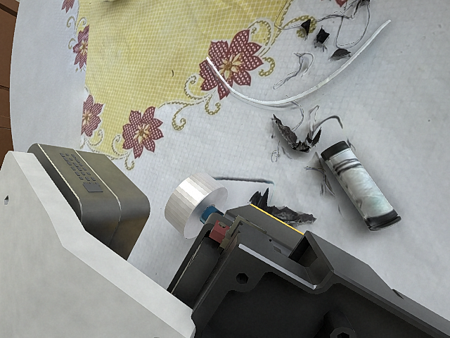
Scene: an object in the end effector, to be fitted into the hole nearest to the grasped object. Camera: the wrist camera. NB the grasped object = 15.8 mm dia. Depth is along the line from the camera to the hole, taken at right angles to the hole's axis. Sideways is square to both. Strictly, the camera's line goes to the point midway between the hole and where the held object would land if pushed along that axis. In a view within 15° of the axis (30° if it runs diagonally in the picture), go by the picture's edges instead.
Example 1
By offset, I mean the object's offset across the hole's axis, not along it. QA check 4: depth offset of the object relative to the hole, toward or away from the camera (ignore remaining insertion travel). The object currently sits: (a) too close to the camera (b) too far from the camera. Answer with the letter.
a
